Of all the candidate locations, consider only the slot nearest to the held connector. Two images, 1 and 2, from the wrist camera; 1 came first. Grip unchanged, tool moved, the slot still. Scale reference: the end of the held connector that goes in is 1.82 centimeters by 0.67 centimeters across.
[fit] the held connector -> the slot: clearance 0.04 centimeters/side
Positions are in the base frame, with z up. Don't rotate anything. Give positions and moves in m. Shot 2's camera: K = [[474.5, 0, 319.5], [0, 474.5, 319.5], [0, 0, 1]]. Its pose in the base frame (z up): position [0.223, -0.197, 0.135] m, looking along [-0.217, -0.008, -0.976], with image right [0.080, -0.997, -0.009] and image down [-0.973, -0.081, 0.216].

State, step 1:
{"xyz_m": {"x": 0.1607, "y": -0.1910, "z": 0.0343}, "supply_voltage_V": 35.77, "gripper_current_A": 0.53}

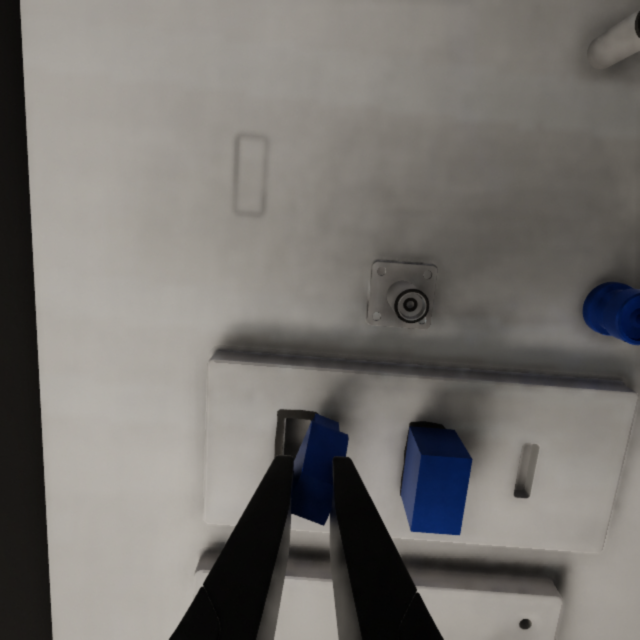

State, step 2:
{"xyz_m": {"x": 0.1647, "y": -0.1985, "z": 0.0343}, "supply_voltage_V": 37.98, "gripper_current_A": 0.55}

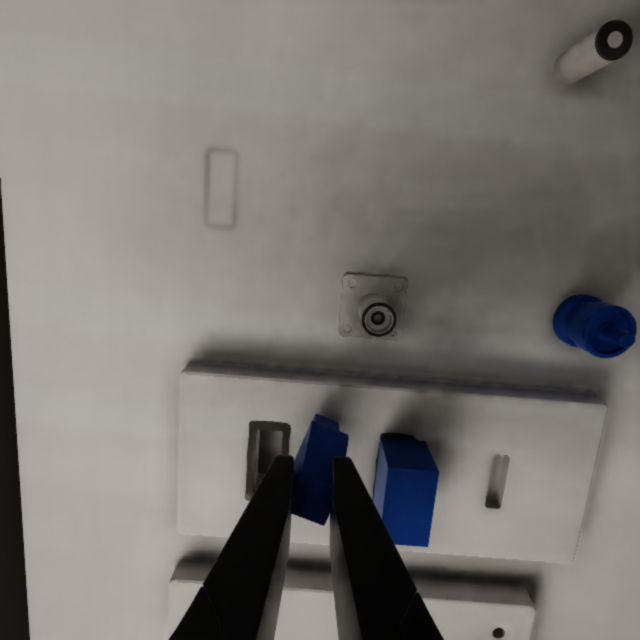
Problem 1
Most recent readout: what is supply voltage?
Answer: 37.98 V
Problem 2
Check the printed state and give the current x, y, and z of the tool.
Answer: {"x": 0.1647, "y": -0.1985, "z": 0.0343}
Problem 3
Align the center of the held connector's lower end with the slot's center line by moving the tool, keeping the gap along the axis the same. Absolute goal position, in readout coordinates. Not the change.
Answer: {"x": 0.1575, "y": -0.1860, "z": 0.0343}
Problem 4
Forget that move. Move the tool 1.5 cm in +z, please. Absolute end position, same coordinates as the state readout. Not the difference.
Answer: {"x": 0.1647, "y": -0.1985, "z": 0.0493}
